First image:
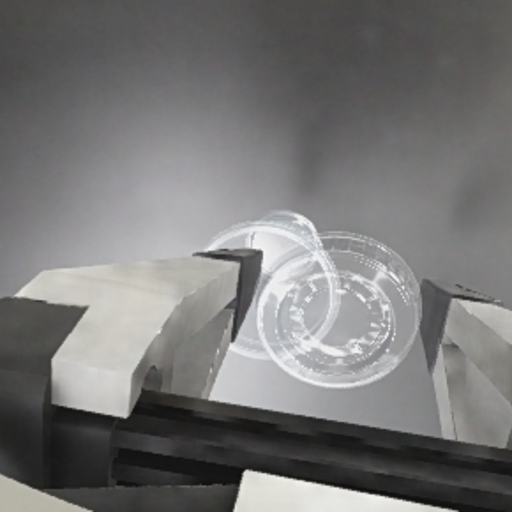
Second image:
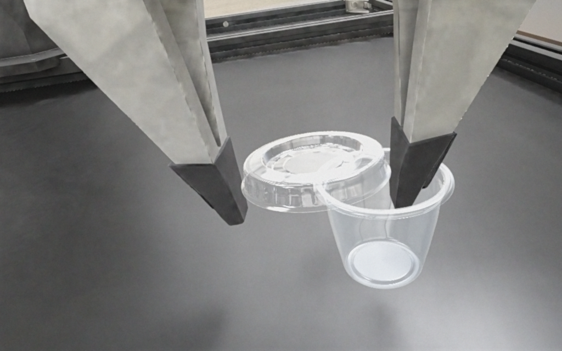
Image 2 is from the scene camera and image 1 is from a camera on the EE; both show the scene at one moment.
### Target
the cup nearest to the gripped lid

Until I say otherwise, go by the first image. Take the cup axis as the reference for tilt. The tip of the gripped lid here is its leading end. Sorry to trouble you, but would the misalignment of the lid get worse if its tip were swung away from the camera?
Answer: No

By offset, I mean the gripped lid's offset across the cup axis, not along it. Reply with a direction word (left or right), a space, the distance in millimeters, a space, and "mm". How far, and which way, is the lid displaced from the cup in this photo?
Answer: right 20.8 mm

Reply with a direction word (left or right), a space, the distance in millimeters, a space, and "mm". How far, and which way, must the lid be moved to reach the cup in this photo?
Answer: left 20.8 mm

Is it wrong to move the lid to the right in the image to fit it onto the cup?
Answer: Yes

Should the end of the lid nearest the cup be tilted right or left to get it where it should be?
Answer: right

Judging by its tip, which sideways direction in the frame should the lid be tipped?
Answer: Right
